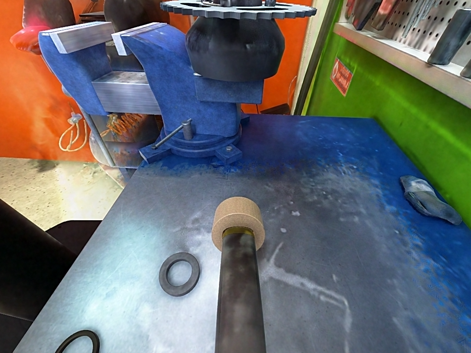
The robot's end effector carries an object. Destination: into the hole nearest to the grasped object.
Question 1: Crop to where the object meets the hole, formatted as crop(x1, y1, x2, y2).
crop(150, 190, 310, 350)
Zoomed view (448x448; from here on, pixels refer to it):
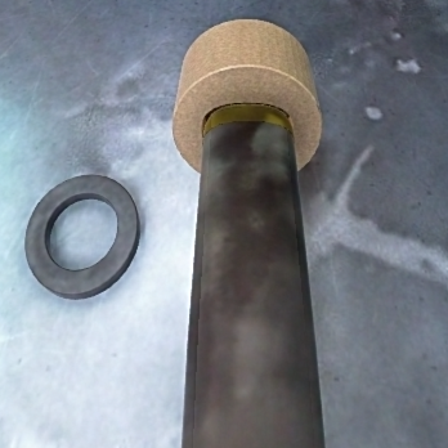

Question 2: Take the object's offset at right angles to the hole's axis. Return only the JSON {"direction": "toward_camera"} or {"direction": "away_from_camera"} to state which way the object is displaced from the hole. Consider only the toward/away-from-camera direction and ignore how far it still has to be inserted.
{"direction": "toward_camera"}

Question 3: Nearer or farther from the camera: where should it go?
farther

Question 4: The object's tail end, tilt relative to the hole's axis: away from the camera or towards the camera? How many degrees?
0°

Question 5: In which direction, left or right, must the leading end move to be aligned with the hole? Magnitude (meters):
0.000 m

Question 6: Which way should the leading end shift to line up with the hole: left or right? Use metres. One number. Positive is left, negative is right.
0.000
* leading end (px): (248, 124)
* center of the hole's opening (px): (247, 130)
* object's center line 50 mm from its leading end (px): (251, 251)
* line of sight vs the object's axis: 39°
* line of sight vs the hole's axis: 39°
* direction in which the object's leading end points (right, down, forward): [0.00, -0.38, 0.93]

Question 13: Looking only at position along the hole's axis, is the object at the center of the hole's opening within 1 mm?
yes
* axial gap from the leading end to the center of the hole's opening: 0.000 m
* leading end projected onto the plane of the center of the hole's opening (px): (248, 124)
